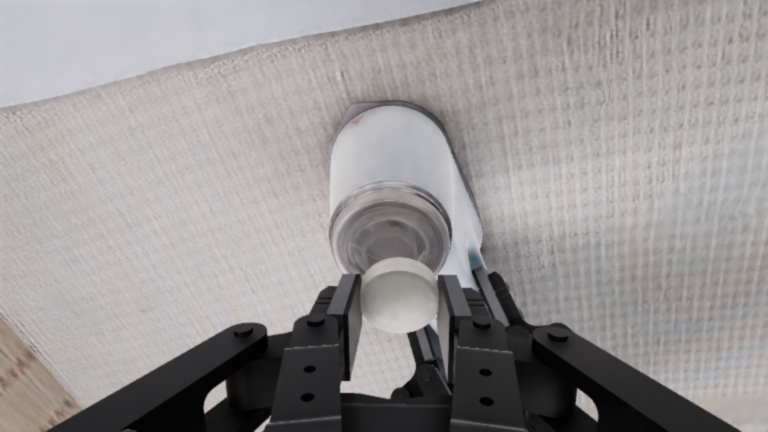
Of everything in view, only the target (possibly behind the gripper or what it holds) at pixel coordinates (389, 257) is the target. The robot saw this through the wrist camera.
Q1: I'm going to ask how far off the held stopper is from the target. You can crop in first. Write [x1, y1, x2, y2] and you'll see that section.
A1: [310, 200, 450, 340]
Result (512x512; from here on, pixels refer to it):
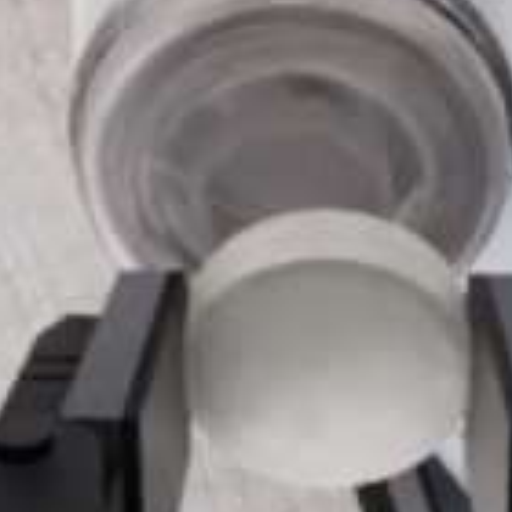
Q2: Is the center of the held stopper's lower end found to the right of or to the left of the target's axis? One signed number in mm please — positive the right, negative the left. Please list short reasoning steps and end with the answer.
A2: Leading end at (326, 328), target at (291, 210)
Gap along the axis ≈ 18.4 mm
Pushed straight on, it lands at (325, 226)
Its miss has a component of 34.6 px to the right
Scale that way ≈ 8.6 px/mm
Offset = 34.6 / 8.6 = 4.0 mm
=> +4.0
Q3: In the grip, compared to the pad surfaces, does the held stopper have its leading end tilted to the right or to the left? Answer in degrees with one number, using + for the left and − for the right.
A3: 0
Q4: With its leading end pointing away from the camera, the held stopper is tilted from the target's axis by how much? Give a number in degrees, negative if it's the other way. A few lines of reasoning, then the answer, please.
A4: Leading end at (326, 328)
10 mm back along its center line: (326, 390)
If it were straight, that would be at (326, 391)
The difference has a component of 0.9 px nearer to the camera
At about 7.65 px/mm, that's 0.9 / 7.65 = 0.1 mm
Its tail end leans asin(0.1 / 10) = 1° that way, so its leading end points further from the camera
=> +1
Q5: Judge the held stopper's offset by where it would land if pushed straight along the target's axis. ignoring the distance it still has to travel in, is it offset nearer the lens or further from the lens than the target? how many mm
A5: further from the lens, 2.3 mm
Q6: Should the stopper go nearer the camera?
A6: Yes
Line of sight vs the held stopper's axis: 38°
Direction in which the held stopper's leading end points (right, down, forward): [0.03, -0.48, 0.88]
